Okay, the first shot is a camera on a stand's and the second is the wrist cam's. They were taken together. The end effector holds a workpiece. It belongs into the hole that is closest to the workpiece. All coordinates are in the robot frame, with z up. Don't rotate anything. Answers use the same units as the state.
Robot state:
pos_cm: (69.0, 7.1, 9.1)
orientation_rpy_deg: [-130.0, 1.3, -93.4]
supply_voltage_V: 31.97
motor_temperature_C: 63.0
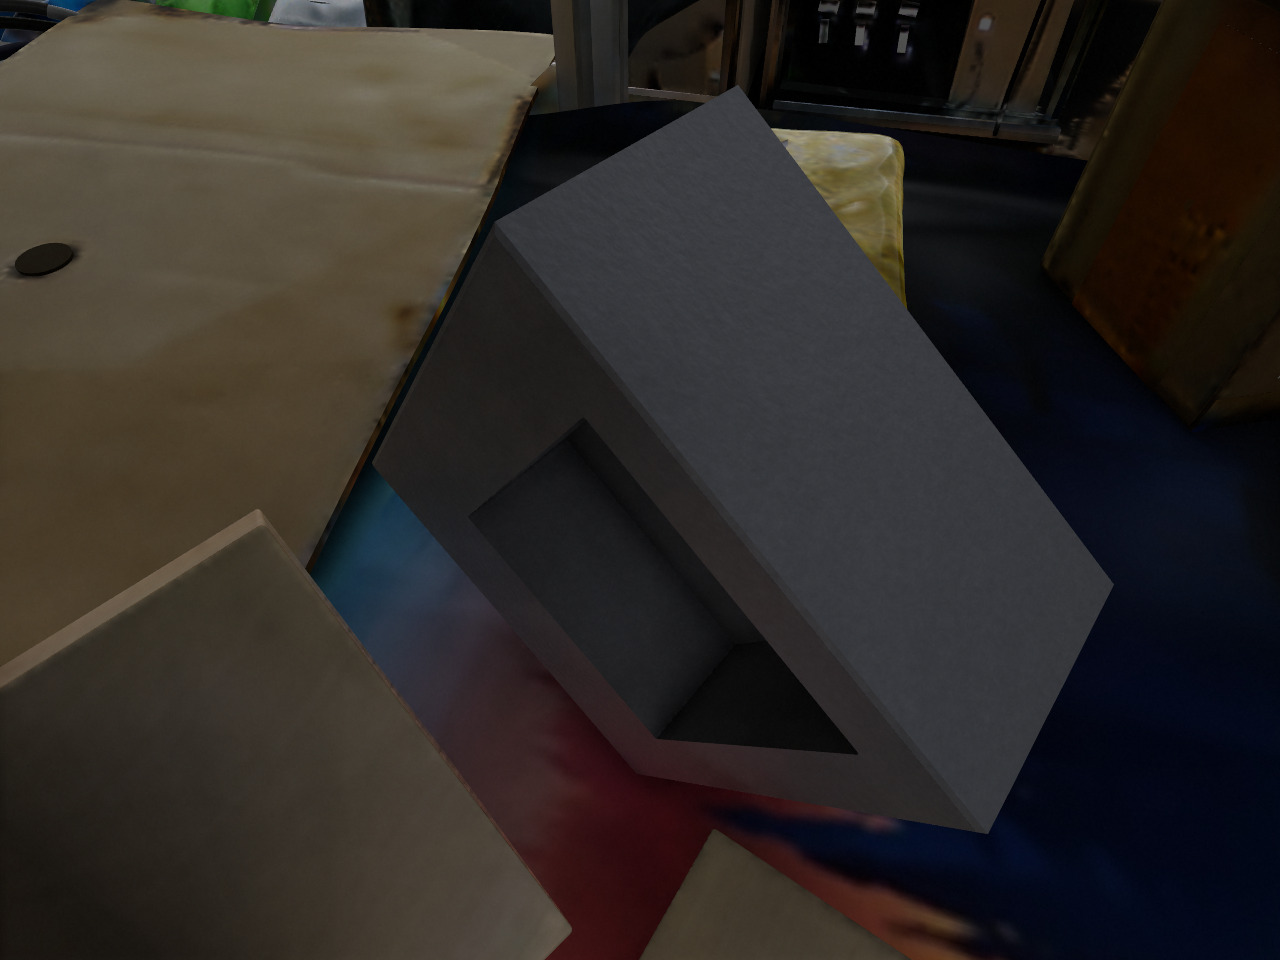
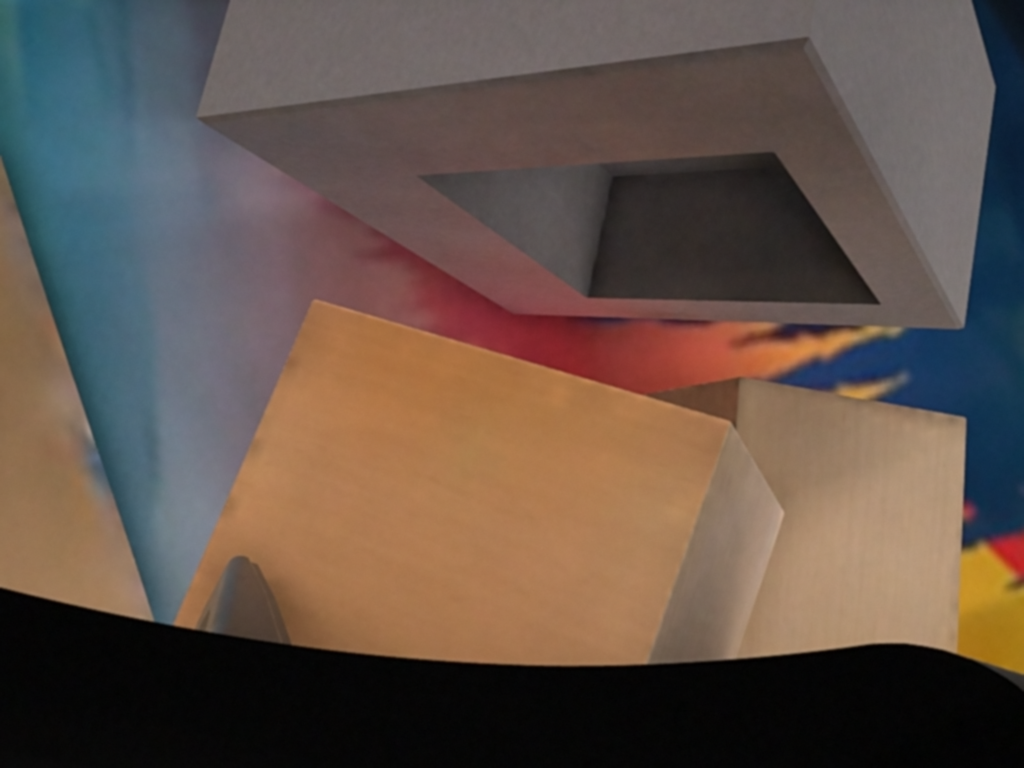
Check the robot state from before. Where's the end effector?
(69.0, 7.1, 9.1)

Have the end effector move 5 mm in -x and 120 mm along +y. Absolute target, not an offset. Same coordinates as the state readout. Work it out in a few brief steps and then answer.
Now at (69.0, 7.1, 9.1)
Move by (-0.5, 12.0, 0.0)
x: 69.0 - 0.5 = 68.5
y: 7.1 + 12.0 = 19.1
z: 9.1 + 0.0 = 9.1
Answer: (68.5, 19.1, 9.1)
